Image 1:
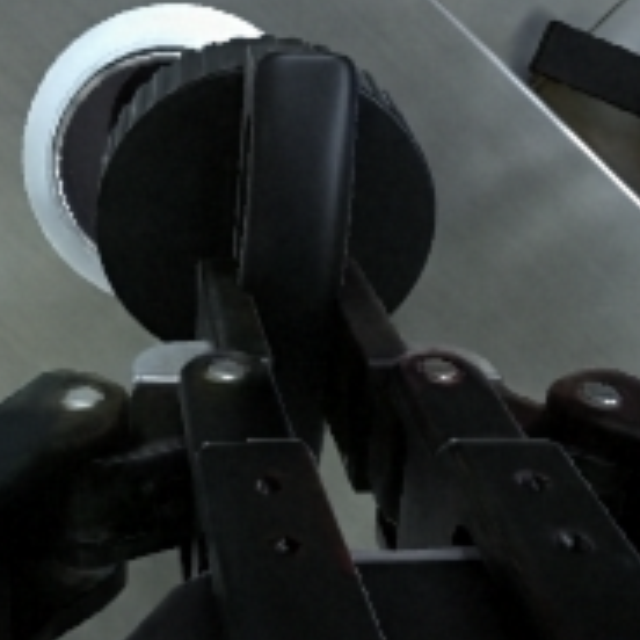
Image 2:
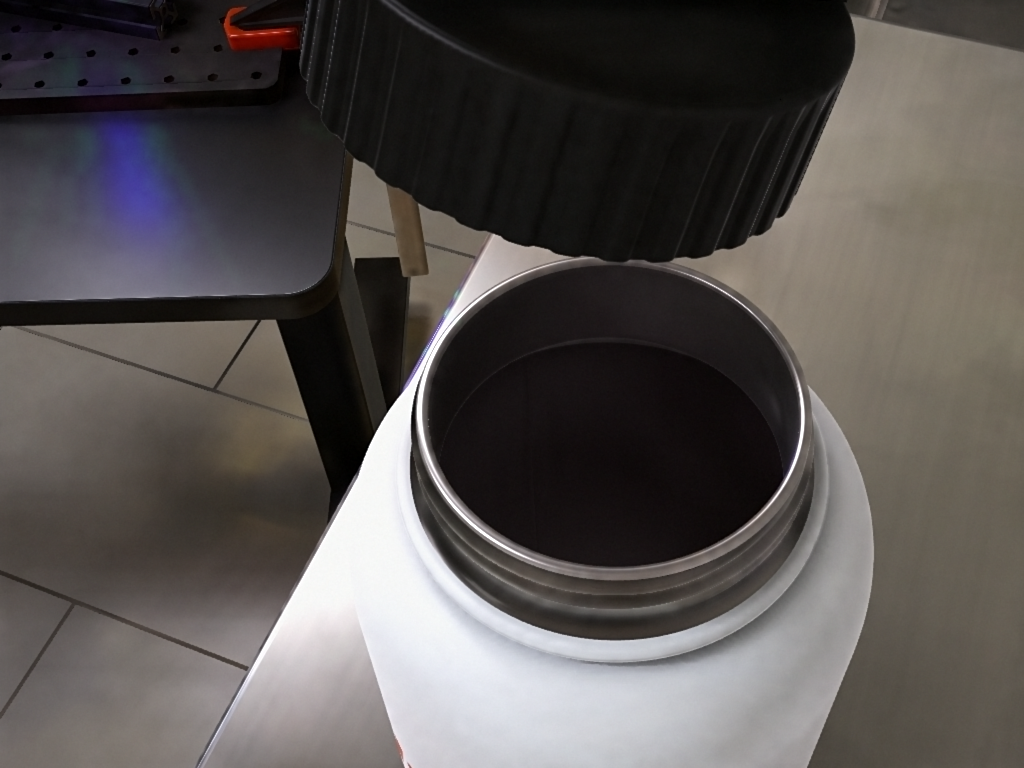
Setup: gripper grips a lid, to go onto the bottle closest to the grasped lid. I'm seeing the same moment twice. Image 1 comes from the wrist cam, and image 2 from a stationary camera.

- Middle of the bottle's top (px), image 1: [164, 167]
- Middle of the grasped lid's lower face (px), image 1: [256, 187]
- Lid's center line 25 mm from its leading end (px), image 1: [267, 239]
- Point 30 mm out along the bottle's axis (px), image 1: [156, 177]
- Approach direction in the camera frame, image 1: [0.07, -0.09, 0.99]
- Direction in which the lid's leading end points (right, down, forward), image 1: [0.02, -0.40, 0.91]
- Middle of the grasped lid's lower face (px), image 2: [555, 99]
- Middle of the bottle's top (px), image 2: [612, 400]
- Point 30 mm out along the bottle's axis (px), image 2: [617, 267]
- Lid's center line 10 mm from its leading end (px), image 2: [575, 33]
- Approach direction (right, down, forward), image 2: [0.04, 0.59, 0.81]
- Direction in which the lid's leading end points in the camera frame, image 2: [-0.23, 0.70, 0.67]
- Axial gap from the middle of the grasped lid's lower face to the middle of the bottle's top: 39.9 mm
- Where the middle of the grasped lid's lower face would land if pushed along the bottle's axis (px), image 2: [559, 292]
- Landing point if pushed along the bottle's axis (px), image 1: [252, 172]
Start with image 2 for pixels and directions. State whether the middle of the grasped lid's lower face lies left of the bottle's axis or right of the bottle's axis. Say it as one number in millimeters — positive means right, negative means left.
-8.2
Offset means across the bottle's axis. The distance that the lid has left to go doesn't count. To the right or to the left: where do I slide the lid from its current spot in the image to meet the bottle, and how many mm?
To the right, 8.2 mm
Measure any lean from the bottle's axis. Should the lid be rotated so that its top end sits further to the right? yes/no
no
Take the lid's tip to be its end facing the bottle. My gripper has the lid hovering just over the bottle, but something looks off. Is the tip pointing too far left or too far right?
Too far left.
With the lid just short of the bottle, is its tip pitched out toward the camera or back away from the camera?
Out toward the camera
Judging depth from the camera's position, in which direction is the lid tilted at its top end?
Away from the camera's position
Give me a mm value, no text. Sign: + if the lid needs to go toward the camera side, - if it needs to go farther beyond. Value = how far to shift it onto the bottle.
21.0
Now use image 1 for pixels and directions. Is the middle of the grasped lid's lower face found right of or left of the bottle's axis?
Right
